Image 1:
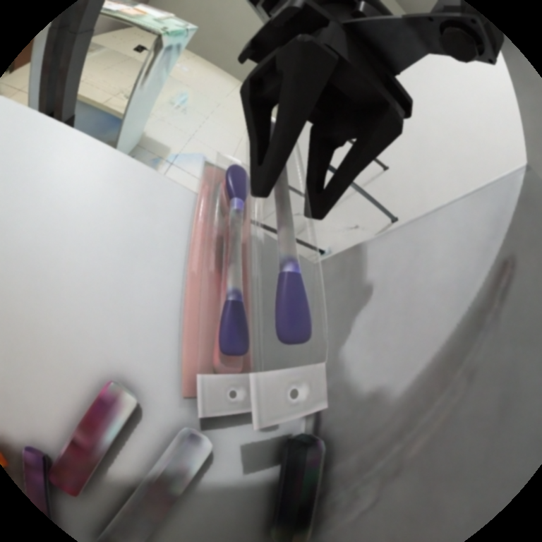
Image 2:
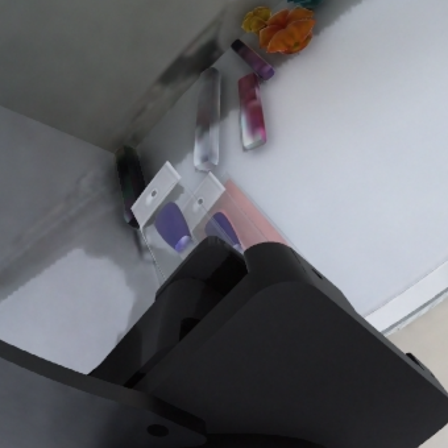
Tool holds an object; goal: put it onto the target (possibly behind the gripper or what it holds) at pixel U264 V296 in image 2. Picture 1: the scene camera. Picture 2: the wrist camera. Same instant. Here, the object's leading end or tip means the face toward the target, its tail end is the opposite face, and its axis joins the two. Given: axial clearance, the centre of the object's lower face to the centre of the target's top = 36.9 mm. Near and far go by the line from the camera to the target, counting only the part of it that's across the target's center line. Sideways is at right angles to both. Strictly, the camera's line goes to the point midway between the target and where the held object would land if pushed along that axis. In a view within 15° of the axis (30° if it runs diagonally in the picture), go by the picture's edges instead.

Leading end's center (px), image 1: (279, 228)
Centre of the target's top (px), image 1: (239, 239)
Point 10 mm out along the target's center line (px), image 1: (247, 232)
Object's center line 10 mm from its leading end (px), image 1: (291, 219)
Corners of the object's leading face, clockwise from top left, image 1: (244, 112), (291, 136), (325, 407), (251, 429)
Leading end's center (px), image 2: (212, 279)
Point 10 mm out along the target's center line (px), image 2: (254, 295)
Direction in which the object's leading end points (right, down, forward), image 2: [0.56, 0.31, 0.77]
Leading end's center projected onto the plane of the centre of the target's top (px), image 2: (252, 285)
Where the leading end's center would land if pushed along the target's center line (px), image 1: (241, 254)
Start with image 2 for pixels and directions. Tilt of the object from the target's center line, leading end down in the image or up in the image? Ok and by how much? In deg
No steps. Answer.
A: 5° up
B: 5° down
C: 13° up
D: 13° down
B
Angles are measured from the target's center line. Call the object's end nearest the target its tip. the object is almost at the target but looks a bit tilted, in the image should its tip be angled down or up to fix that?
its tip should be angled up.
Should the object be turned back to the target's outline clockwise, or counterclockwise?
clockwise
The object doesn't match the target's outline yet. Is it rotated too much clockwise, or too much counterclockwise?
It's rotated too much counterclockwise.
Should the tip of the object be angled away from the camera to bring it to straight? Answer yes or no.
no
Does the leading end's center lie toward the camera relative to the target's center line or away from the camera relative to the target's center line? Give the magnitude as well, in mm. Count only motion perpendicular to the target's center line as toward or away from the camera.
Away, 9.0 mm
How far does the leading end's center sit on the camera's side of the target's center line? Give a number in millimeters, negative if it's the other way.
-9.0
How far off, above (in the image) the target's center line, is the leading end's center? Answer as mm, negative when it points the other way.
+5.5
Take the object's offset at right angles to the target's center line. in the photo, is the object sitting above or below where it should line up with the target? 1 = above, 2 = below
1
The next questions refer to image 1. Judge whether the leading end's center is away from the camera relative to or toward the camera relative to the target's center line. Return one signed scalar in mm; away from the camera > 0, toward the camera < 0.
-6.2
